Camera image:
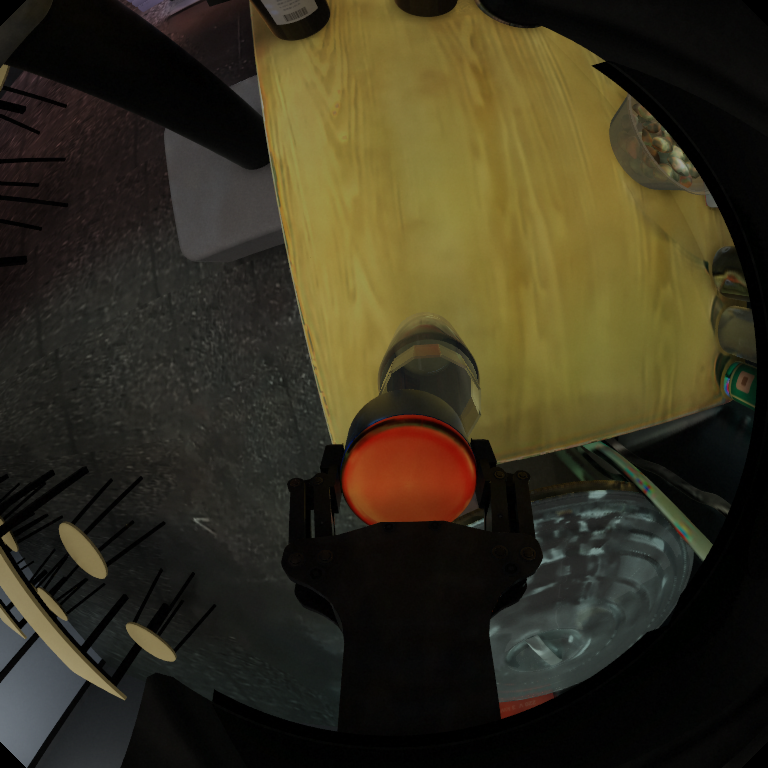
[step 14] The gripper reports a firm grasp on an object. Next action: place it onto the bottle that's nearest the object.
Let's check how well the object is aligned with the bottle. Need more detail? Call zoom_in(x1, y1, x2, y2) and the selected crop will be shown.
zoom_in(280, 310, 530, 560)
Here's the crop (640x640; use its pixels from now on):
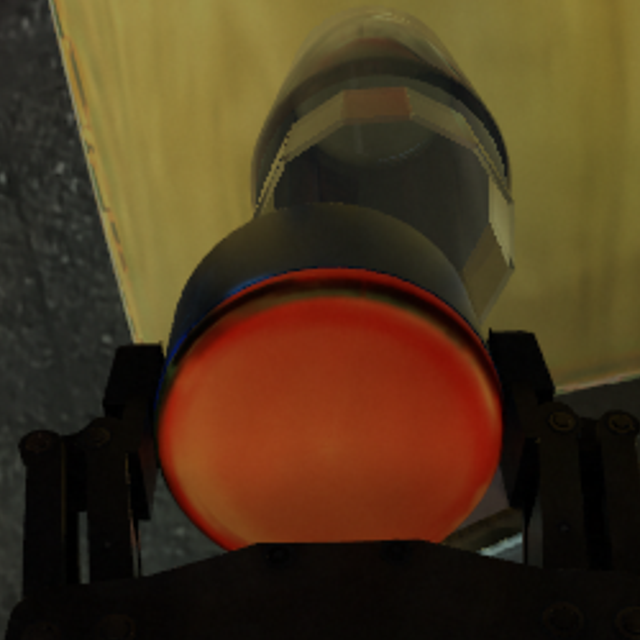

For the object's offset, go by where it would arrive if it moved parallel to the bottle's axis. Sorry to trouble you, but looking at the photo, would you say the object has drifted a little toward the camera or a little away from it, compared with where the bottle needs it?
away

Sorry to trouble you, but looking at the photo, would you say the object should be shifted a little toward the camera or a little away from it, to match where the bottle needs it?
toward

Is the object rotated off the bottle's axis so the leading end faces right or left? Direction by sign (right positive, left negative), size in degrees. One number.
-4

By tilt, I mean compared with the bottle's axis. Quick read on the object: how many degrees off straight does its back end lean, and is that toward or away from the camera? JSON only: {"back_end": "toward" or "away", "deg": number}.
{"back_end": "toward", "deg": 2}

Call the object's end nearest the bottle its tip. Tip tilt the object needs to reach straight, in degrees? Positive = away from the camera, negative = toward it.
-2°

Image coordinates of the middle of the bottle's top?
[384, 244]

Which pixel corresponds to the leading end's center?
[323, 346]

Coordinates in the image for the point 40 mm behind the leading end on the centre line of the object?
[331, 443]

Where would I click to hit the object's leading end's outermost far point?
[322, 474]

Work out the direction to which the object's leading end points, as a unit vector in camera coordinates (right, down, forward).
[0.03, -0.25, 0.97]

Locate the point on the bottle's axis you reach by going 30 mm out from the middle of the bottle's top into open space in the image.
[388, 301]

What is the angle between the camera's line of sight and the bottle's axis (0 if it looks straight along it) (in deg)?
20°

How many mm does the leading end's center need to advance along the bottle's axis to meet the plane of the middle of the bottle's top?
9.1 mm

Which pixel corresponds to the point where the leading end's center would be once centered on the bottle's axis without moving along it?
[386, 259]

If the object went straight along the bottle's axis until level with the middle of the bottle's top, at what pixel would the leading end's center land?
[325, 328]

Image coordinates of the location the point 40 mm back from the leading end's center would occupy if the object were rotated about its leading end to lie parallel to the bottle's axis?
[314, 449]
